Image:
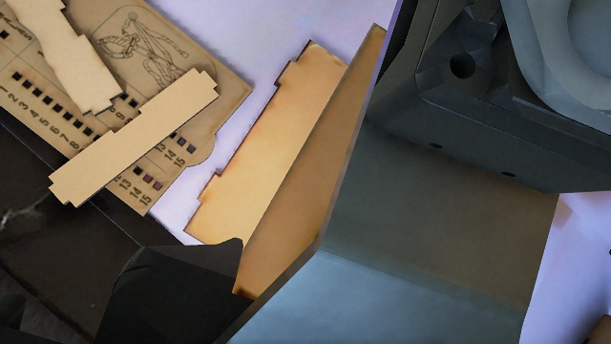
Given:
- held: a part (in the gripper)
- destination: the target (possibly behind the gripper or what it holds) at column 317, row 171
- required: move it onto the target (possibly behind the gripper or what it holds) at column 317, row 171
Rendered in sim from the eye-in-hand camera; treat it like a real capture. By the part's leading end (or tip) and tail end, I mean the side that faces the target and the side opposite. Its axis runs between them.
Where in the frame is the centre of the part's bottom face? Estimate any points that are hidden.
(327, 163)
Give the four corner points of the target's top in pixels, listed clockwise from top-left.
(308, 30), (440, 118), (328, 327), (173, 232)
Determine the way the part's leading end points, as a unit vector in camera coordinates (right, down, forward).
[-0.23, 0.28, 0.93]
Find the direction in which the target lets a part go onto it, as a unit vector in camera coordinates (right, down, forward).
[-0.21, 0.19, 0.96]
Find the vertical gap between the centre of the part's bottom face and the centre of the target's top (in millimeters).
59.1
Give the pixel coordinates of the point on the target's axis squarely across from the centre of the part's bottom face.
(351, 142)
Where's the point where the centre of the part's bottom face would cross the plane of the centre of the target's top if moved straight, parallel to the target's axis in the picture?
(297, 188)
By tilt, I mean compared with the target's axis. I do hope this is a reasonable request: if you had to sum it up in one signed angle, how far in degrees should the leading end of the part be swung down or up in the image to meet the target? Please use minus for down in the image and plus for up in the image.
+5°
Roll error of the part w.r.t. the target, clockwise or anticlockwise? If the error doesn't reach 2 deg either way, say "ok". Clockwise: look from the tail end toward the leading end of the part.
ok
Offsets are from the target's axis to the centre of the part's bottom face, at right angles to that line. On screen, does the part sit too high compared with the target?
No
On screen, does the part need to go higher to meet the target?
Yes
